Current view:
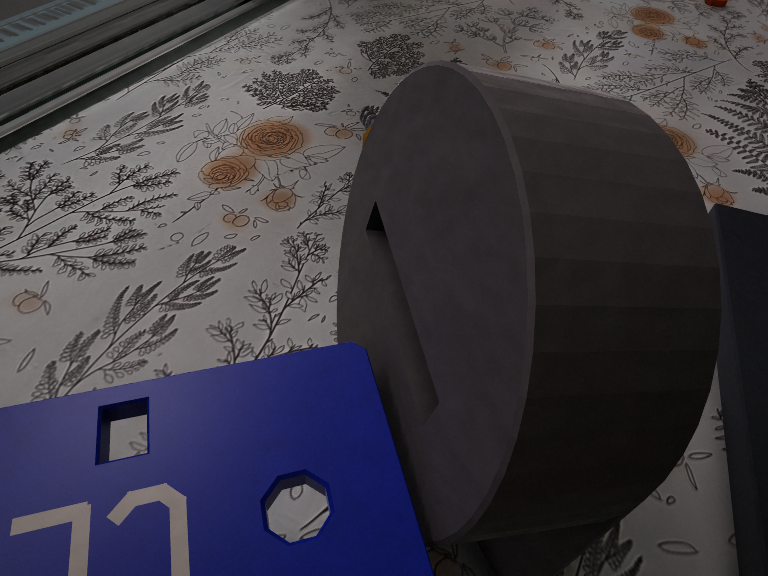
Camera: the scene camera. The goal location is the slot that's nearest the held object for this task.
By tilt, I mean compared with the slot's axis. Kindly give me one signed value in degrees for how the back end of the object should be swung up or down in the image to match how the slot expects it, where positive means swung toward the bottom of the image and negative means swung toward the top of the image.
-10°

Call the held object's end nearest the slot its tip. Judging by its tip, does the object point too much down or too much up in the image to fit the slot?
up

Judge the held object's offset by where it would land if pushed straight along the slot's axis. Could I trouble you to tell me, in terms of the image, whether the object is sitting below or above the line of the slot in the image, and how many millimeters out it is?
Below, 34.9 mm

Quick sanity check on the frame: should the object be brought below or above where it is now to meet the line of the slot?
Above

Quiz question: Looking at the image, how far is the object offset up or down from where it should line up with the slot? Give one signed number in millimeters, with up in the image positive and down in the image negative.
-34.9 mm

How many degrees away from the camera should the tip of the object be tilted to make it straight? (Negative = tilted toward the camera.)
9°

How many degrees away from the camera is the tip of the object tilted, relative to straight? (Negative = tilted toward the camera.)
-9°

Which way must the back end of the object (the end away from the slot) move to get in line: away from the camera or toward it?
Toward it

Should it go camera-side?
No.

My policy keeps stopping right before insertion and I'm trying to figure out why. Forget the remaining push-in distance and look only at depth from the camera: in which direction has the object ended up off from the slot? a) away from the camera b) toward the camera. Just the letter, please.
b

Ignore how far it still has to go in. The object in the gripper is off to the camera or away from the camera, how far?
To the camera, 6.2 mm.
